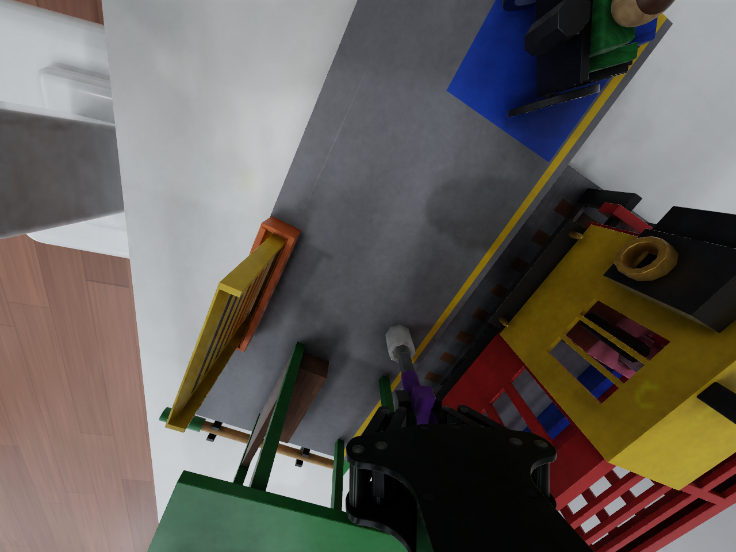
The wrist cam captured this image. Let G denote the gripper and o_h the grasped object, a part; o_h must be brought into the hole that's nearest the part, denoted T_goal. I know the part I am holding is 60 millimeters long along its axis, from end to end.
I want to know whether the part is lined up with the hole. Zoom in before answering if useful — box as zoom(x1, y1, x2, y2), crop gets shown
zoom(370, 310, 470, 410)
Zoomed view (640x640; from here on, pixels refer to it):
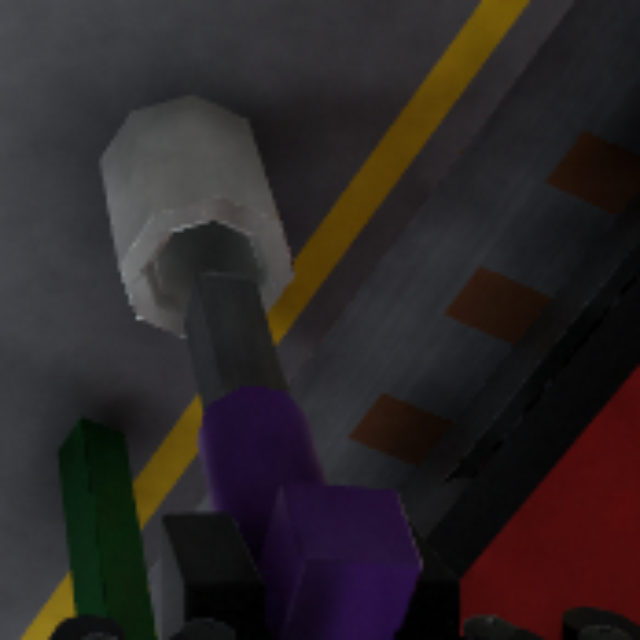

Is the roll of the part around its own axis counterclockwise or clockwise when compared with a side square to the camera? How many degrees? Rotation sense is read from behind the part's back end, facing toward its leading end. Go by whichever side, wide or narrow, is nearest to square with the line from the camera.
clockwise, 23 degrees

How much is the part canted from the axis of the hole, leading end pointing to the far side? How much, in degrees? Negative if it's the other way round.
0

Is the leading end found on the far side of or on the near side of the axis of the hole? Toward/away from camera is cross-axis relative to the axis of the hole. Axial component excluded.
near side

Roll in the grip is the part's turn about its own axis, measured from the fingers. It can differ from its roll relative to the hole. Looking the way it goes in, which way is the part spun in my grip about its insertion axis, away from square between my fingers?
Clockwise

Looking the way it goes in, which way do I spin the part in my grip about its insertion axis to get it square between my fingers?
Counterclockwise

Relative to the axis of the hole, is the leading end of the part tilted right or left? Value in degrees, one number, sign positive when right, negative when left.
0

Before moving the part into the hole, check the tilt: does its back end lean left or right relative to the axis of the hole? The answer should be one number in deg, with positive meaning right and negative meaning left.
0
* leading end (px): (216, 288)
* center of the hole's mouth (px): (207, 271)
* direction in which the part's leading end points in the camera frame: [-0.05, -0.39, 0.92]
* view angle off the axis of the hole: 39 degrees

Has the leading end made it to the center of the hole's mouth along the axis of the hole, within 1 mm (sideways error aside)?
no
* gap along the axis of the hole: 0.69 cm
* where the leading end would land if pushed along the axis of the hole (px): (207, 254)
